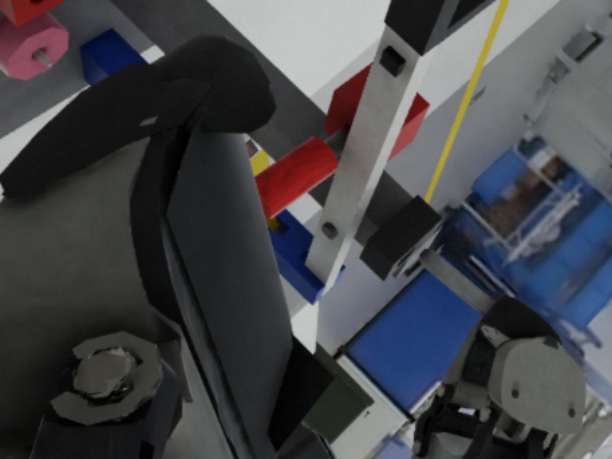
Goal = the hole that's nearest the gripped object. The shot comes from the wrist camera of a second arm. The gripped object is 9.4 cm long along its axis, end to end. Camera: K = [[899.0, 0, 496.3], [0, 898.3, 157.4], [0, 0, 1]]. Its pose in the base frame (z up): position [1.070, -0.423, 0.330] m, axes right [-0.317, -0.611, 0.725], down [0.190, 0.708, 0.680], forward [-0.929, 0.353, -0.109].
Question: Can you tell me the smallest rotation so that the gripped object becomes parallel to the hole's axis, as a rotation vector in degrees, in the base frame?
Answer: [-3, 3, 0]
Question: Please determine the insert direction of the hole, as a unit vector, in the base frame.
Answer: [0.00, 0.00, -1.00]
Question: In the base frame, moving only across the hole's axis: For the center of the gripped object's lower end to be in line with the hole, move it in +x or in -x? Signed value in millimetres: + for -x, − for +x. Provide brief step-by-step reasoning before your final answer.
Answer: Move down in the image ≈ 8.0 mm, along [0.48, 0.88, 0.00]
Move away from the camera ≈ -4.2 mm, along [-0.88, 0.48, 0.00]
x: 8.0 × 0.48 + -4.2 × -0.88 = 7.5 mm
Final answer: -7.5
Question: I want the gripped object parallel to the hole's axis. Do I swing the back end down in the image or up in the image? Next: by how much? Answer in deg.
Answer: down, 4°
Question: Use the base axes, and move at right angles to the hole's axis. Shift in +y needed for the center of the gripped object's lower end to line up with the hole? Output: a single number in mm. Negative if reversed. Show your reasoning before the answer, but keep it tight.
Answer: Move down in the image ≈ 8.0 mm, along [0.48, 0.88, 0.00]
Move away from the camera ≈ -4.2 mm, along [-0.88, 0.48, 0.00]
y: 8.0 × 0.88 + -4.2 × 0.48 = 5.0 mm
Final answer: +5.0
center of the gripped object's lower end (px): (421, 252)
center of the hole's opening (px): (405, 257)
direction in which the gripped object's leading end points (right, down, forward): [-0.77, -0.63, 0.08]
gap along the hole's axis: 4.1 mm
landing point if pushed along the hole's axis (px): (416, 247)
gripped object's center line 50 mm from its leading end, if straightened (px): (485, 314)
